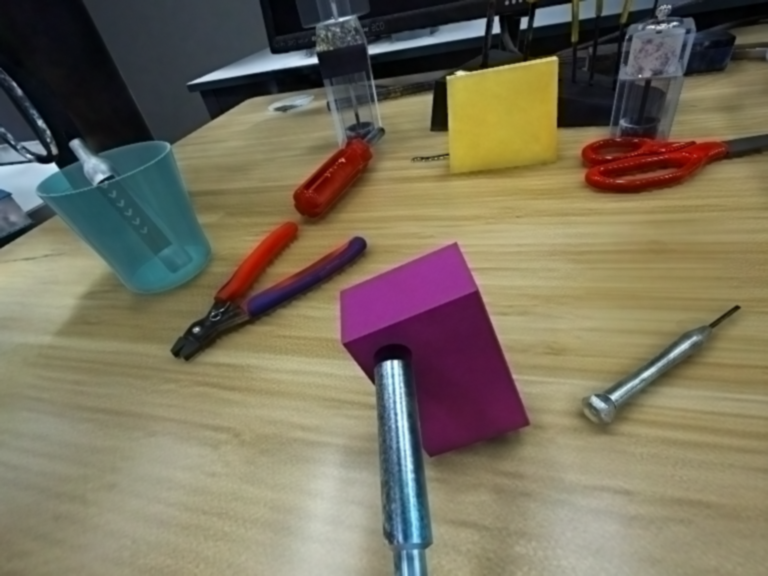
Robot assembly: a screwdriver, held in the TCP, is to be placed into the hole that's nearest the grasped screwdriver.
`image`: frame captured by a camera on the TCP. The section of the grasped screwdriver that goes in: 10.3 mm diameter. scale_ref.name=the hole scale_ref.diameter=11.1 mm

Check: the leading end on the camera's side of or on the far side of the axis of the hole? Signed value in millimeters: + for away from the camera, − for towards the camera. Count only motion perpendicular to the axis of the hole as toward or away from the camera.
-2.1
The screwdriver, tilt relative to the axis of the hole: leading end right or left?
Right
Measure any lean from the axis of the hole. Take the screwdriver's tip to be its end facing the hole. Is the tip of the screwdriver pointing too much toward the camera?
Yes
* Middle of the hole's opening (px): (392,357)
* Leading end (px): (393,366)
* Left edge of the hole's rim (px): (373,360)
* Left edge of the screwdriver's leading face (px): (374,368)
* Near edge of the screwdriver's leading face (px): (391,358)
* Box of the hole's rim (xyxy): [373, 343, 412, 370]
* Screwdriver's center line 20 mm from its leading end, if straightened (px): (404,434)
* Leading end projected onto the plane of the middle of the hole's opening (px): (391,352)
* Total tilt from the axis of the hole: 16°
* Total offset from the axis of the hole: 2.2 mm
